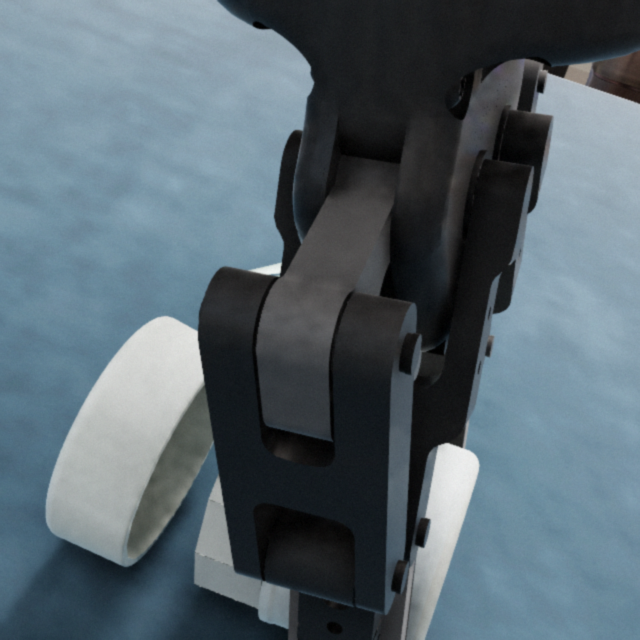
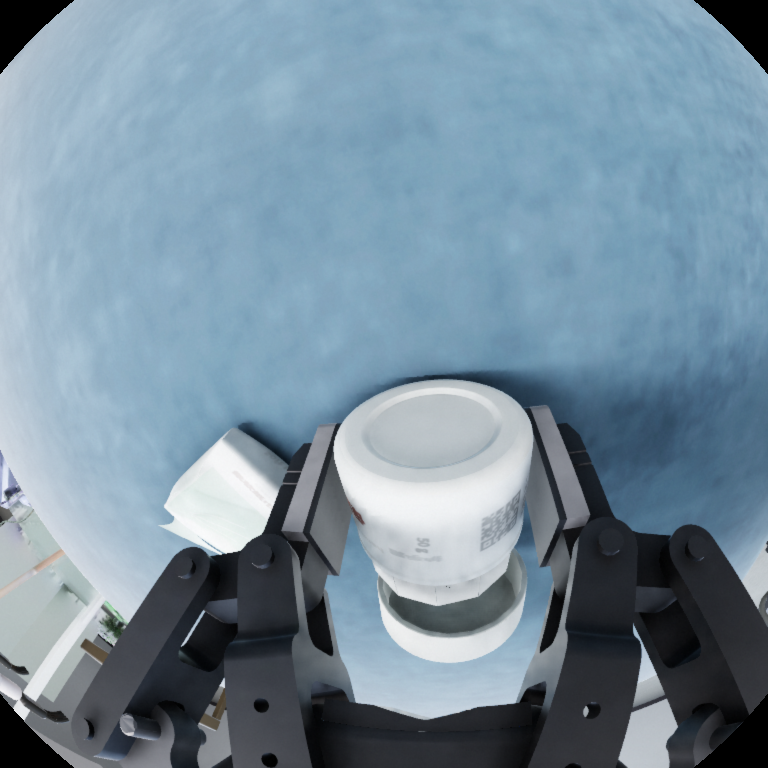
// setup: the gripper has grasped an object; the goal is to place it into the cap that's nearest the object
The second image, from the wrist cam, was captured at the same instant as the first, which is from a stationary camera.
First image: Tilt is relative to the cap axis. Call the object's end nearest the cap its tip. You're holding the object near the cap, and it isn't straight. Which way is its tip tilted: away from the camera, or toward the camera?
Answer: away
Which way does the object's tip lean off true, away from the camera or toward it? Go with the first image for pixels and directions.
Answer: Away
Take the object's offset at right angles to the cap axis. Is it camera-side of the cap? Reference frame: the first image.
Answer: No.
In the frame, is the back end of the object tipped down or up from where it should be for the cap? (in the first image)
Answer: up
